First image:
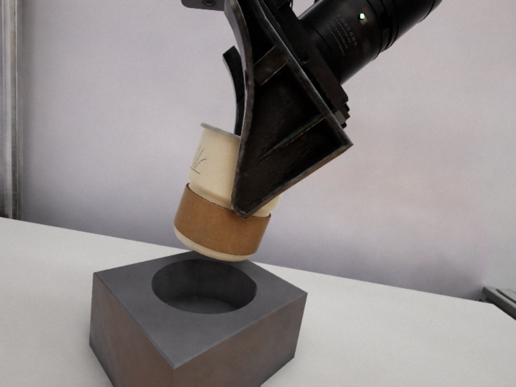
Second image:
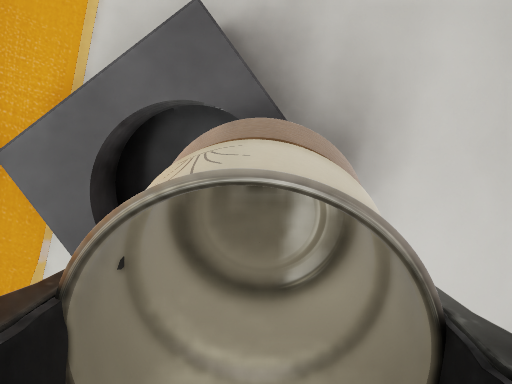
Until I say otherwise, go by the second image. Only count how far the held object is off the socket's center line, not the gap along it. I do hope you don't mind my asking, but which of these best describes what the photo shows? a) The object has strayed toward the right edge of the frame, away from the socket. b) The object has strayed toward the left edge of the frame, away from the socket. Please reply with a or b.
a
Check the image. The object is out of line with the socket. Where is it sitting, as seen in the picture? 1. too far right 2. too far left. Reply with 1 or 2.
1
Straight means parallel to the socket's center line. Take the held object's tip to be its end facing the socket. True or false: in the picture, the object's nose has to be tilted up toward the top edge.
False
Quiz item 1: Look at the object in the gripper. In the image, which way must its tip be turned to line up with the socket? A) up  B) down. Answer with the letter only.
B
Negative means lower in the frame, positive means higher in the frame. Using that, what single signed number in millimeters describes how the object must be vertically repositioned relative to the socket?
+4 mm
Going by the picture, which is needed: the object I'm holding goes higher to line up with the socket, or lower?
higher
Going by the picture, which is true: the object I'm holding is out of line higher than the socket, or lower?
lower
